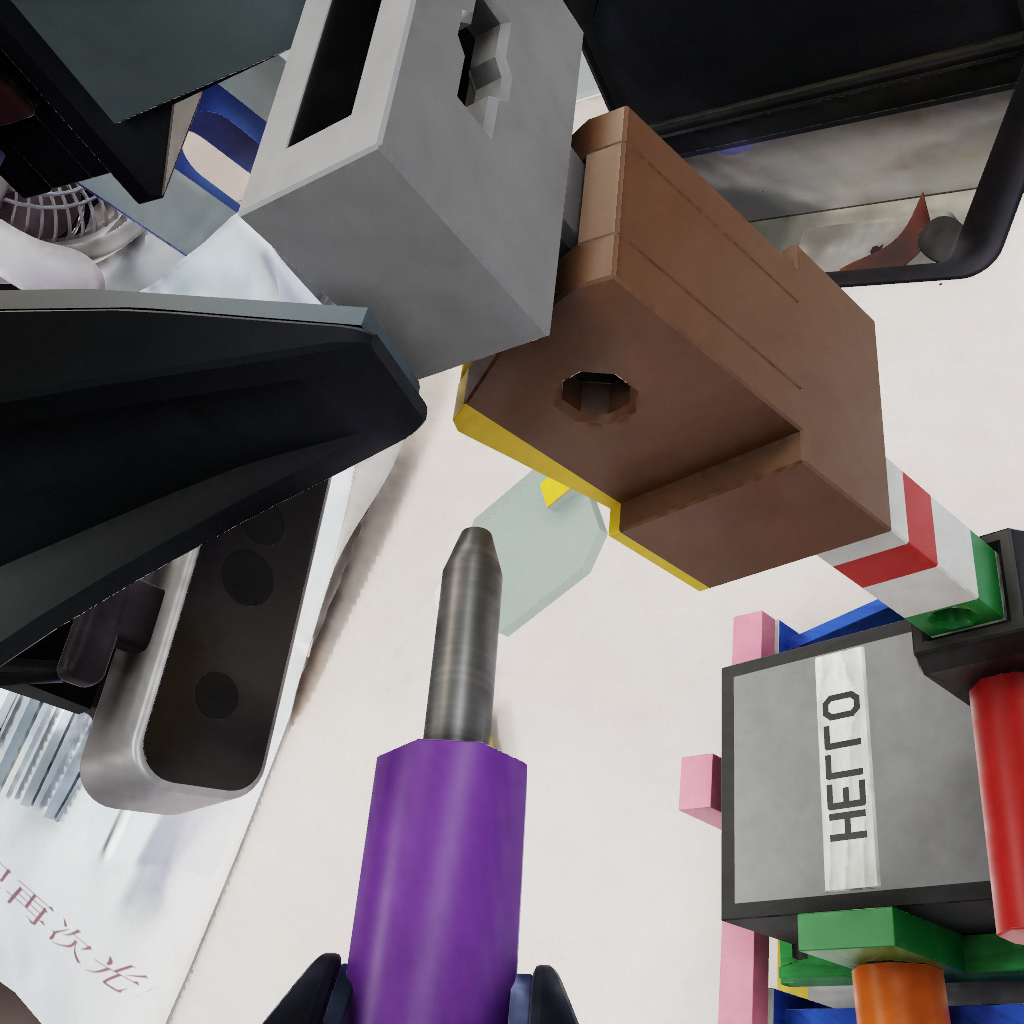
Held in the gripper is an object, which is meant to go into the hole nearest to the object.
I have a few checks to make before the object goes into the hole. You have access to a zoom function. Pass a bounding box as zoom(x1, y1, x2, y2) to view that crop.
zoom(180, 210, 790, 820)
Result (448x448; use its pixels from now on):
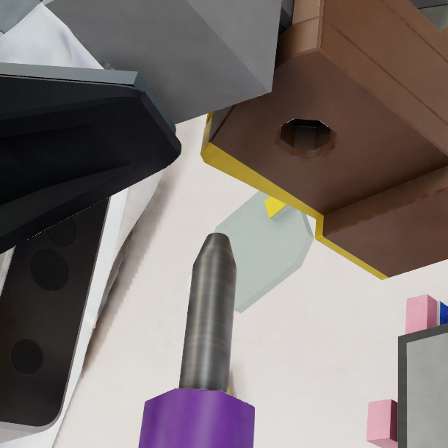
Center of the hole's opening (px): [305, 138]
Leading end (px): [217, 238]
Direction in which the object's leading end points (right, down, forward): [0.06, -0.79, 0.60]
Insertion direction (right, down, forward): [0.10, -0.86, 0.51]
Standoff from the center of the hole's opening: 8 mm
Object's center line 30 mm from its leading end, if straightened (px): [192, 420]
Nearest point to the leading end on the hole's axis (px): [301, 183]
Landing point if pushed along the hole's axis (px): [223, 195]

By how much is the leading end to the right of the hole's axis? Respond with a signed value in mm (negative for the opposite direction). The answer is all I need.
-12

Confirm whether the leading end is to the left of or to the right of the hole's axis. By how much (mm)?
Left, 12 mm

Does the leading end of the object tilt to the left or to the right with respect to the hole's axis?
Left

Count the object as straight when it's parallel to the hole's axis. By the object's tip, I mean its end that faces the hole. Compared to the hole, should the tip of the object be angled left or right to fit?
Right.

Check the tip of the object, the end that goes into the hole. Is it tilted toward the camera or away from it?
Away from it

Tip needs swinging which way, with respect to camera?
Toward the camera.

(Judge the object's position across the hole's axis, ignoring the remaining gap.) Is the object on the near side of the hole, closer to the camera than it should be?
No
